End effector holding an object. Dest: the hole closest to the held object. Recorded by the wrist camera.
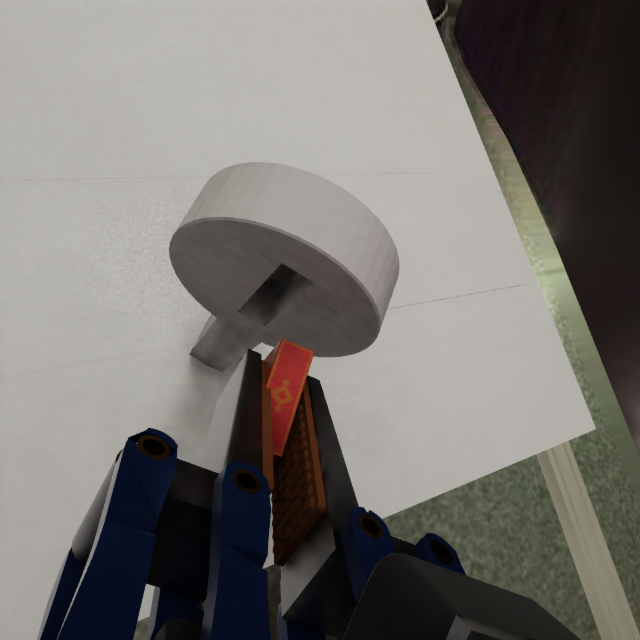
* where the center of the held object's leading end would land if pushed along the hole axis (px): [301, 313]
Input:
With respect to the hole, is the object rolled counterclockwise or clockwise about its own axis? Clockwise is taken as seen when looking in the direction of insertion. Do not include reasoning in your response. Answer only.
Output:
counterclockwise
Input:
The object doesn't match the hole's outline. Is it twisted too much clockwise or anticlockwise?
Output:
anticlockwise
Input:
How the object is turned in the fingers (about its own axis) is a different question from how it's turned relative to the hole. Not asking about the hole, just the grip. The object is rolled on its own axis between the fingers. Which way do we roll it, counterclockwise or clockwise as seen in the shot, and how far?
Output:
Clockwise, 7.7°
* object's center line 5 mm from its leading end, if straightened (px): [273, 377]
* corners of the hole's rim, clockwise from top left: [281, 263], [314, 282], [264, 327], [237, 311]
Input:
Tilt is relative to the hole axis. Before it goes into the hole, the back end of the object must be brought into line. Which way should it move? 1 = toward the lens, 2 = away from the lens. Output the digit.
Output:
1
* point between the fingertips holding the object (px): [268, 397]
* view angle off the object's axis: 70.4°
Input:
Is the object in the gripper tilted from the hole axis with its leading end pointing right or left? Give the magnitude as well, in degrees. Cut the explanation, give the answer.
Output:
4.6° left
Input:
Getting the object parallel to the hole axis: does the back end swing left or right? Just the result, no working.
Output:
left
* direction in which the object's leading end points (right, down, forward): [0.27, -0.86, 0.43]
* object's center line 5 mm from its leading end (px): [274, 378]
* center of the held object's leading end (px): [279, 364]
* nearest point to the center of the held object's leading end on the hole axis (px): [247, 349]
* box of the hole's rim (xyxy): [237, 263, 314, 327]
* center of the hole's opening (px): [271, 298]
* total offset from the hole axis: 11.3 mm
